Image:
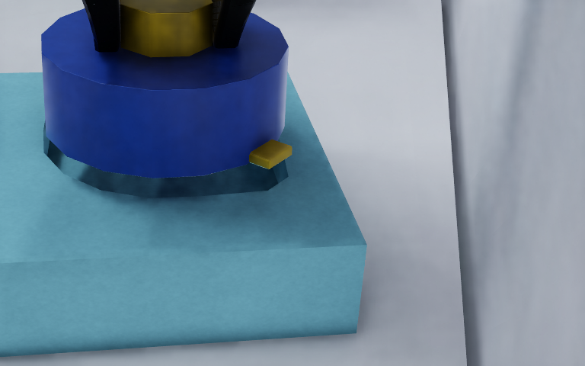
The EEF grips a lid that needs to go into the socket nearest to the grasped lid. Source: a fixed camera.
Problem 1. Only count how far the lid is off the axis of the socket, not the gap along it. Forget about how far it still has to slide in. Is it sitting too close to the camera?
Yes

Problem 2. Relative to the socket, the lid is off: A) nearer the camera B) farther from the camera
A

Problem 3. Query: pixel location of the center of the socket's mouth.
(162, 137)

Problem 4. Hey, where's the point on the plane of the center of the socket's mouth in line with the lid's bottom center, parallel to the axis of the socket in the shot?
(165, 145)

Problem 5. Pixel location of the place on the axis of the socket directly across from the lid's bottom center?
(163, 114)

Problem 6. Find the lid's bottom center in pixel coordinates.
(165, 122)

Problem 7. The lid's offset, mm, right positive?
0.7 mm

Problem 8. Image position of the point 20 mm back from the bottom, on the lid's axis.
(165, 60)

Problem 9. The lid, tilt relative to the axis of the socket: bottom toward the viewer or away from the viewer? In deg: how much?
1° toward

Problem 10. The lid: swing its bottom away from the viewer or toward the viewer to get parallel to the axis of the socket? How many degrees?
1° away

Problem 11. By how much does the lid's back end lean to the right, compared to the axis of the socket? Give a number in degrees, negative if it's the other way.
-1

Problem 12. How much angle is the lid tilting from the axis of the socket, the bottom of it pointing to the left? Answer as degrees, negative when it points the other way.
-1
